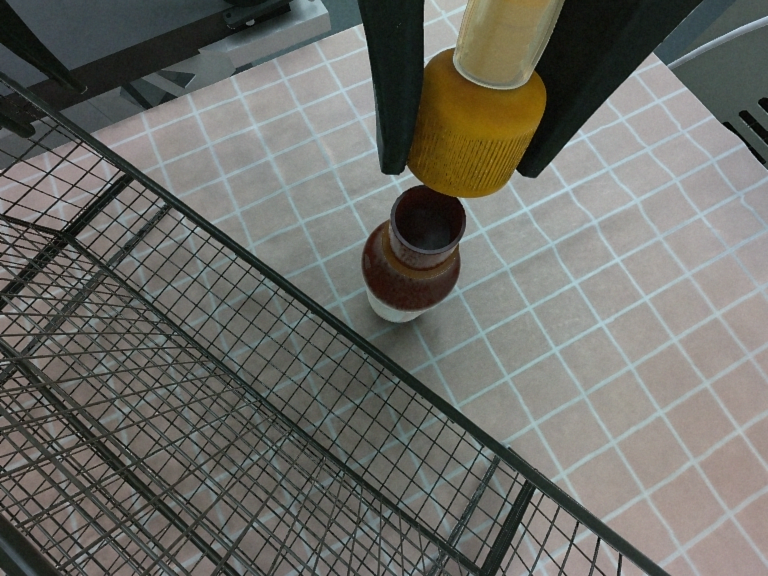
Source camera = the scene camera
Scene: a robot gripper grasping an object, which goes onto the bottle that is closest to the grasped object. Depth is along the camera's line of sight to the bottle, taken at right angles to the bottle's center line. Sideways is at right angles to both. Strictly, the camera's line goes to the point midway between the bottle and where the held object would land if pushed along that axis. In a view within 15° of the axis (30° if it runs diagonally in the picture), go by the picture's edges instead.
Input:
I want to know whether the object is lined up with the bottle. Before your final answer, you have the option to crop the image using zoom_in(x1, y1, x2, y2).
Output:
zoom_in(280, 0, 620, 340)
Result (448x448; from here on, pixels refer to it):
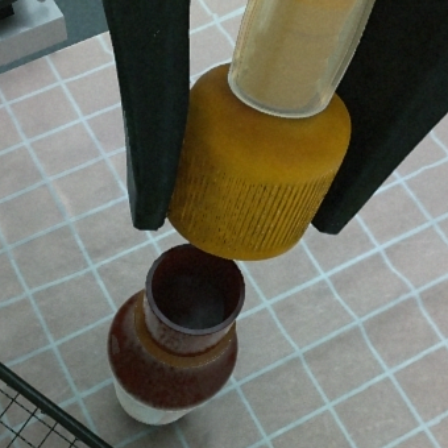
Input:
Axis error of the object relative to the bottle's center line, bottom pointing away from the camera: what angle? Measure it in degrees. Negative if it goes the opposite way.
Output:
-14
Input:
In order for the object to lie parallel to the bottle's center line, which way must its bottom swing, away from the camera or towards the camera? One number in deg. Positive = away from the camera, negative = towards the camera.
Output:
14
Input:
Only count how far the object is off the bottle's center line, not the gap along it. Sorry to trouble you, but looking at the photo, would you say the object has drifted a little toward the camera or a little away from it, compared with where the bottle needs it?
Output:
away
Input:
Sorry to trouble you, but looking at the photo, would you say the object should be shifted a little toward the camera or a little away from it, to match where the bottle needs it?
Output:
toward
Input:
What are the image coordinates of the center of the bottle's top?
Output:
[195, 287]
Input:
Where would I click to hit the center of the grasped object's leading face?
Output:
[233, 207]
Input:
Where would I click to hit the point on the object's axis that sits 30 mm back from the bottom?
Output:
[305, 20]
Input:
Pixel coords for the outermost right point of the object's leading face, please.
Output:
[303, 231]
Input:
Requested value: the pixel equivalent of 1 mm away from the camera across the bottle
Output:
3.8
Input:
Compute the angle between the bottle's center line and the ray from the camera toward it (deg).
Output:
29°
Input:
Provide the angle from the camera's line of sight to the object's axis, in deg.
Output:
55°
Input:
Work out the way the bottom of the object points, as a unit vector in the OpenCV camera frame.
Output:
[-0.08, 0.42, 0.90]
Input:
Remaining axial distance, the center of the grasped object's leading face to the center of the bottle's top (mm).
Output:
9 mm
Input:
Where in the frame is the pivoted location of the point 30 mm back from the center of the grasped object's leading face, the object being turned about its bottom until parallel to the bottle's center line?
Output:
[298, 51]
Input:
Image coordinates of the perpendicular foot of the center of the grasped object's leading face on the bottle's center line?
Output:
[203, 267]
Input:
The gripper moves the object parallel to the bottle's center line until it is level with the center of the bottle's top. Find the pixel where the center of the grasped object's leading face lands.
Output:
[222, 232]
